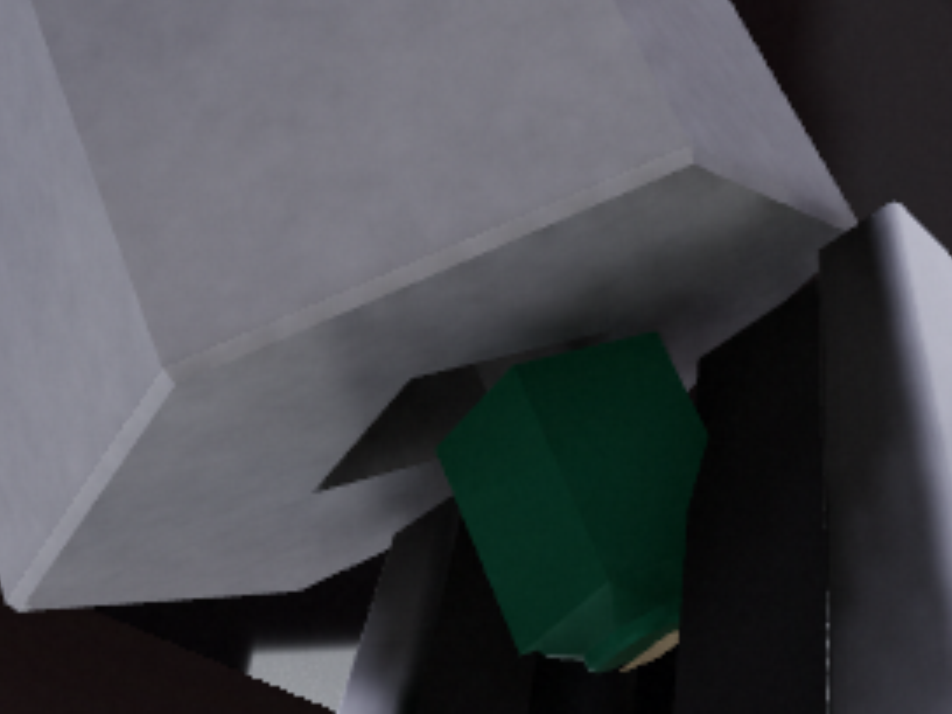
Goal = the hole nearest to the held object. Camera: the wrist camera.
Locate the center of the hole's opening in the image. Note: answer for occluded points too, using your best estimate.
x=463, y=411
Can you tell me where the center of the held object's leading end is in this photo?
x=545, y=389
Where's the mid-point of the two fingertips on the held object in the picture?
x=772, y=558
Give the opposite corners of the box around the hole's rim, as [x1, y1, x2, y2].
[310, 329, 616, 494]
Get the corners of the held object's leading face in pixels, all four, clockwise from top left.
x=512, y=364, x=657, y=330, x=574, y=411, x=434, y=449
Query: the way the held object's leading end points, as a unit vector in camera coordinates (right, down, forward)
[-0.42, -0.79, 0.44]
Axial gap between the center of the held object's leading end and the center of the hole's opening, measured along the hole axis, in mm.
1.2 mm
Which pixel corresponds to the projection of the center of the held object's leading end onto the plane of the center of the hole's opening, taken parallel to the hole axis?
x=534, y=365
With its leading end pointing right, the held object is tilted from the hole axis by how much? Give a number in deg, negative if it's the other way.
+1
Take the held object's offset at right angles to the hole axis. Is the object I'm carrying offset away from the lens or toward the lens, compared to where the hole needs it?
It's offset toward the lens.
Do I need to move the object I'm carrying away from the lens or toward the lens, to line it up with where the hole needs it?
I need to move it away from the lens.
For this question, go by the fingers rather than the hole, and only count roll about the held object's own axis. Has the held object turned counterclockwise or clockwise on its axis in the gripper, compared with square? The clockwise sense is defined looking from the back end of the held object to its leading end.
counterclockwise
